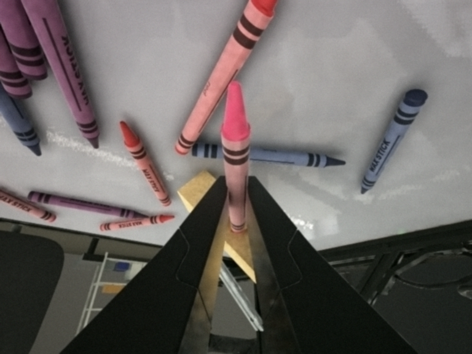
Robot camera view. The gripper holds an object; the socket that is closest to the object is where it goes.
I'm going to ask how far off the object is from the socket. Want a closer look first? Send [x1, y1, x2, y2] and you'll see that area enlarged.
[190, 170, 290, 270]
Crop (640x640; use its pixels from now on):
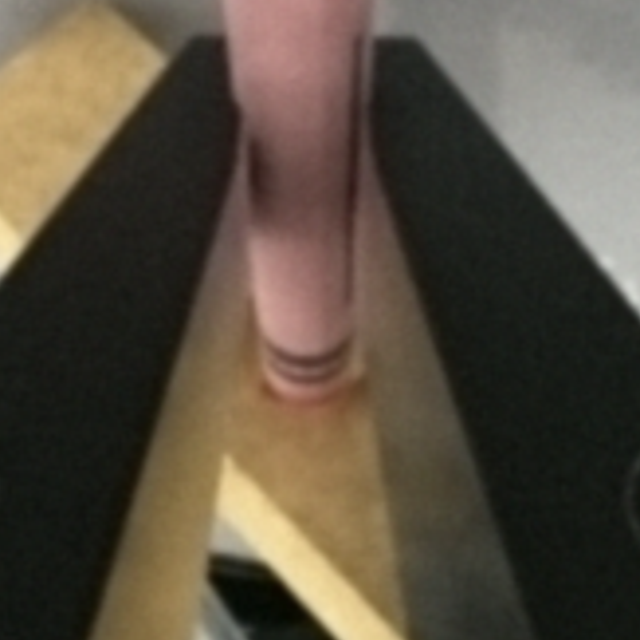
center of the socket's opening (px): (303,337)
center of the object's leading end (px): (308,364)
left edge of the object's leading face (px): (264,367)
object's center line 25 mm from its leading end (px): (305,251)
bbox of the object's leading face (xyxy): [263, 322, 353, 409]
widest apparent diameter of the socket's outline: 136 px
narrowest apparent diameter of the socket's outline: 131 px
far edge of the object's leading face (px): (305,322)
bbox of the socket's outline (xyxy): [236, 273, 371, 404]
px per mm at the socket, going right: 10.9
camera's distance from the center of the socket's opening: 13.2 cm
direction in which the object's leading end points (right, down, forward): [0.02, 0.53, 0.85]
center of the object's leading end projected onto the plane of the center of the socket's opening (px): (308,369)
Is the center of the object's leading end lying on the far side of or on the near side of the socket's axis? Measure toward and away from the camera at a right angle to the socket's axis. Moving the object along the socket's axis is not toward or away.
near side
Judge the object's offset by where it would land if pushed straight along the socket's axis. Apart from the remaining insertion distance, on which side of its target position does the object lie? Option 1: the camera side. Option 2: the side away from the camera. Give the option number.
1
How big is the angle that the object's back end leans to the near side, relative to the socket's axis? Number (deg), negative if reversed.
-1
